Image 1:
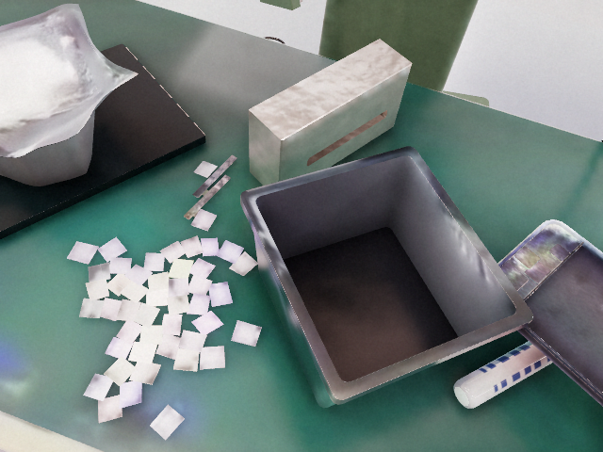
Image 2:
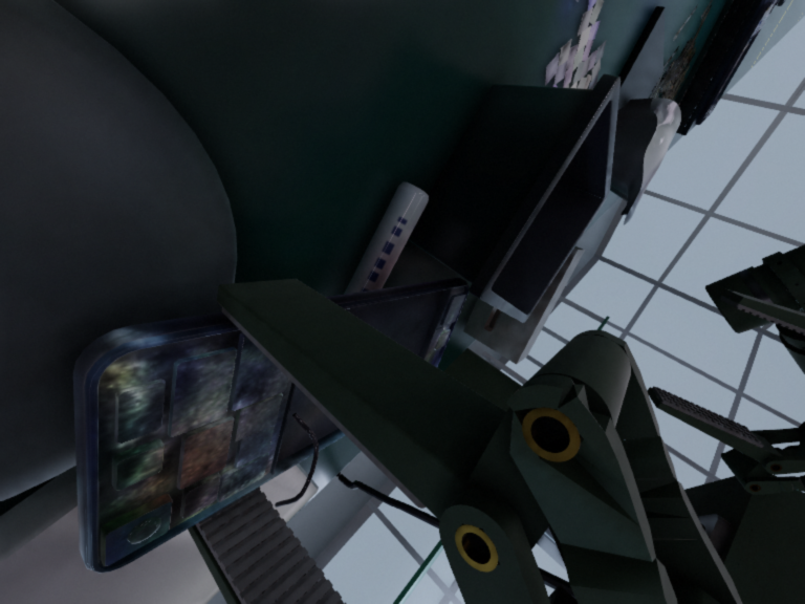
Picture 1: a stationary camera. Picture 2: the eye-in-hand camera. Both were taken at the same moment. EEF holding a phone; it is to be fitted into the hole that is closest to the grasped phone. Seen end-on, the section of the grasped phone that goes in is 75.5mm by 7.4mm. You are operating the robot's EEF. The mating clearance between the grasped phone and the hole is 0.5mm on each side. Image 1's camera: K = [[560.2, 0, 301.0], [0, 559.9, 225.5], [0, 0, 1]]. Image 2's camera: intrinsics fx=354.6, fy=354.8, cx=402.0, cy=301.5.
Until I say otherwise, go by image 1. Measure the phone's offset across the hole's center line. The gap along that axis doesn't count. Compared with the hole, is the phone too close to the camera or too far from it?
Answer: Too close

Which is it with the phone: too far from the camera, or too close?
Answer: Too close to the camera, 11.5 mm.

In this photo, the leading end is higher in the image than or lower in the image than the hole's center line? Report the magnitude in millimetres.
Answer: higher, 13.4 mm

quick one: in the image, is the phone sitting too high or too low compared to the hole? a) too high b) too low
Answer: a

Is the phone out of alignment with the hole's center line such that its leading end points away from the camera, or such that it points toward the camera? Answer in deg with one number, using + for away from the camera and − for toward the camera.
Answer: 0

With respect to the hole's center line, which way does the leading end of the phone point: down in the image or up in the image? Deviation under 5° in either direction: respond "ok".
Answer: ok
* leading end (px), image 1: (513, 250)
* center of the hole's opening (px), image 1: (348, 137)
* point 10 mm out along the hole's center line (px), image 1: (358, 145)
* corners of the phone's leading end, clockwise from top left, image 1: (479, 279), (548, 216), (543, 223), (475, 285)
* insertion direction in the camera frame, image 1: [-0.65, -0.66, 0.38]
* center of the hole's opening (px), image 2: (503, 295)
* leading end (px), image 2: (445, 334)
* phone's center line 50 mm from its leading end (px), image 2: (396, 354)
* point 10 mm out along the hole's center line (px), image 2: (499, 296)
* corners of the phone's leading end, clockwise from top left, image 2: (460, 282), (471, 288), (432, 381), (423, 374)
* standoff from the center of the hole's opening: 132.4 mm
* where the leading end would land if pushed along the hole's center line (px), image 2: (518, 308)
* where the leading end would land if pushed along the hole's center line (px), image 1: (356, 117)

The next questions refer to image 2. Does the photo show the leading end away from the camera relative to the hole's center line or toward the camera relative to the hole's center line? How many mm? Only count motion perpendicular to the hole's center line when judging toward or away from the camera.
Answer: toward, 9.8 mm

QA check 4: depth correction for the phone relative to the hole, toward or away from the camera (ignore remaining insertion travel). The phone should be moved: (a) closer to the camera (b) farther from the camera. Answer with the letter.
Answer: b

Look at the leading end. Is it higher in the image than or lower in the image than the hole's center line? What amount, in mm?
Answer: lower, 14.8 mm

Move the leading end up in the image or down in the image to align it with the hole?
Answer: up
